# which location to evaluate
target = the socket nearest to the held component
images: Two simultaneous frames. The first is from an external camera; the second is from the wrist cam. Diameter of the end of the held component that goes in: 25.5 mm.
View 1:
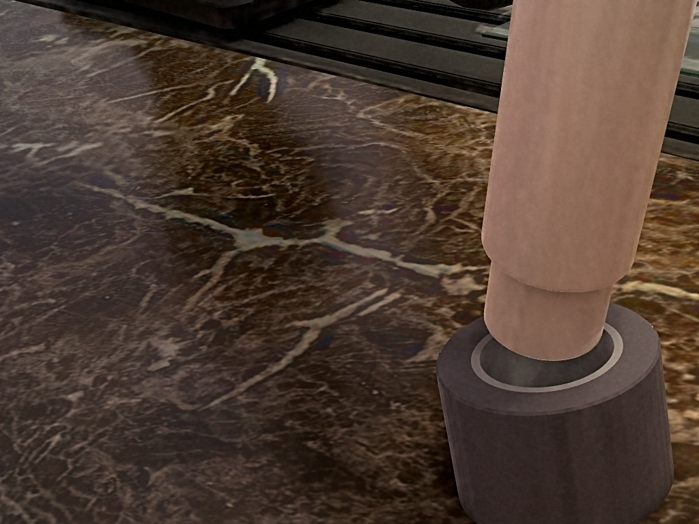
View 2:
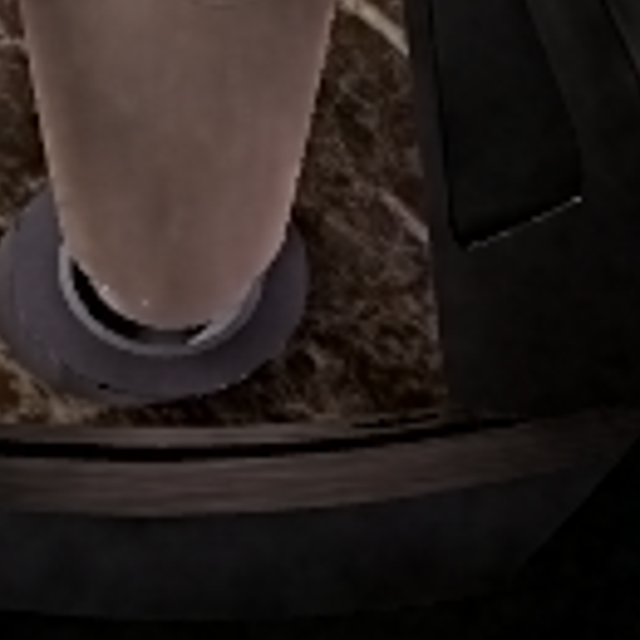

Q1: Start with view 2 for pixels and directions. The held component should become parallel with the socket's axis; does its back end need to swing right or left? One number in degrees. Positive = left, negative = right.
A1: -12

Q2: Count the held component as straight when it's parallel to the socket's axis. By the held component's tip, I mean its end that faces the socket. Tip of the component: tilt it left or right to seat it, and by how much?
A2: Left by 12°

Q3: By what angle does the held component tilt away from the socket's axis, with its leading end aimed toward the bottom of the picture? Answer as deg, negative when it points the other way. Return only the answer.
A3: 12

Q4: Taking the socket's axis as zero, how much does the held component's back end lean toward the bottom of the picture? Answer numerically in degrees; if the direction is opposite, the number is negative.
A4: -12

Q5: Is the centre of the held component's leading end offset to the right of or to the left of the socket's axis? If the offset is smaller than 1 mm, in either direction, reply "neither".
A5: neither

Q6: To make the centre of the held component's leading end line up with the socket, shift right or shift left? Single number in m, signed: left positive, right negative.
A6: 0.0000
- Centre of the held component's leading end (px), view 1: (542, 325)
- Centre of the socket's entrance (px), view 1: (546, 351)
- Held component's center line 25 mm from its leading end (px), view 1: (560, 228)
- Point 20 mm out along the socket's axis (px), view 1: (534, 269)
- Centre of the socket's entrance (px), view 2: (162, 269)
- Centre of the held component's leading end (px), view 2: (172, 264)
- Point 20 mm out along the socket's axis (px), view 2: (193, 250)
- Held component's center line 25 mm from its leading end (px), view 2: (173, 205)
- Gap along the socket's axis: 0.0064 m
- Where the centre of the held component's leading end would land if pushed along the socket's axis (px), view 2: (162, 269)
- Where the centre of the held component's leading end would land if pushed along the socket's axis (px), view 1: (546, 351)

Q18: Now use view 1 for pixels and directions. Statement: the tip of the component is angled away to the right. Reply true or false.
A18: false

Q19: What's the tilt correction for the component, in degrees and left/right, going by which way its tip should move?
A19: 15° right
